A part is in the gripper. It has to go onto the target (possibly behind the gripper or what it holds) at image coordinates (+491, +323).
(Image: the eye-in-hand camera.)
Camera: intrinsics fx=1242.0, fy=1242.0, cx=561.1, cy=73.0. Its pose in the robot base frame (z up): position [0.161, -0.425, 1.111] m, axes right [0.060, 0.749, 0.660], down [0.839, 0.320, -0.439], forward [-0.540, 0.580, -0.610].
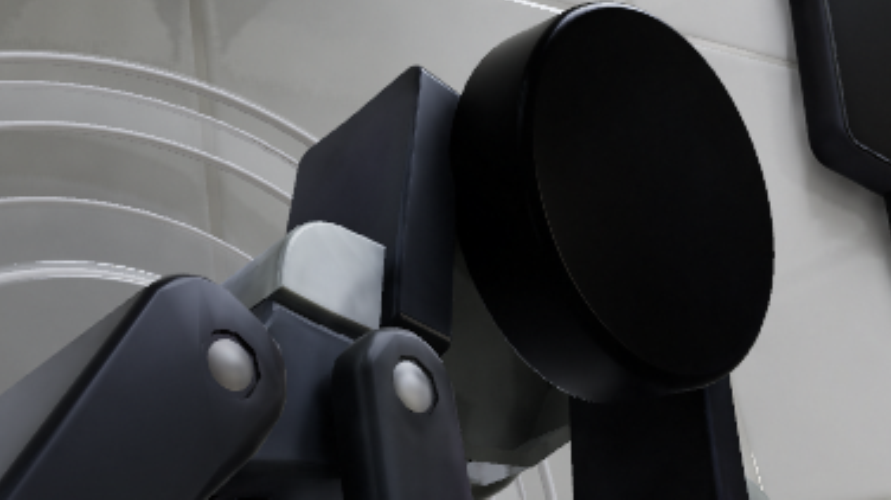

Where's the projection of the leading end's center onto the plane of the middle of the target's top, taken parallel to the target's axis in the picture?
(433, 295)
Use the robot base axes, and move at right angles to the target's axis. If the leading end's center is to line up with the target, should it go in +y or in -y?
+y
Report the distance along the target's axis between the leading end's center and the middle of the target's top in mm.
30.7 mm
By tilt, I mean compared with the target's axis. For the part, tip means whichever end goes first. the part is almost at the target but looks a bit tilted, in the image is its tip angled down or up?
its tip is angled up.
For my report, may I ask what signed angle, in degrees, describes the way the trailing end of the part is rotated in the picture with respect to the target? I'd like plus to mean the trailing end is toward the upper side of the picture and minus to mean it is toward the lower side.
-8.3°
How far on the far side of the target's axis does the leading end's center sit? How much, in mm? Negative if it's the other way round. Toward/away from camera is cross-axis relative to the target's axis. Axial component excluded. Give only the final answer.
-7.3
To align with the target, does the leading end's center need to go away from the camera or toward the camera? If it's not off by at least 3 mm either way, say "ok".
away
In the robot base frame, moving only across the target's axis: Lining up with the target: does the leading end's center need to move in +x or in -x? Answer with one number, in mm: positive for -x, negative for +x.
-1.8
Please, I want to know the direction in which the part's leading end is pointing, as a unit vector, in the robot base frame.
[-0.11, -0.09, -0.99]
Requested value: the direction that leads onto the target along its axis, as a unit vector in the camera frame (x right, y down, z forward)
[-0.66, 0.44, 0.61]
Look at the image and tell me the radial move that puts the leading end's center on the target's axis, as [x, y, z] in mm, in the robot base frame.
[1.8, 9.9, 0.0]
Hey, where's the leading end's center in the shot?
(587, 210)
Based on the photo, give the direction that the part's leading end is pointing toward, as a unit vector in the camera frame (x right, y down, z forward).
[-0.73, 0.31, 0.61]
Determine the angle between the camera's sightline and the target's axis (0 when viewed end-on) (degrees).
44.0 deg
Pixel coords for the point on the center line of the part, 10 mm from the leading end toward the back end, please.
(651, 189)
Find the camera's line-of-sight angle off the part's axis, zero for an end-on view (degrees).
51.2 deg
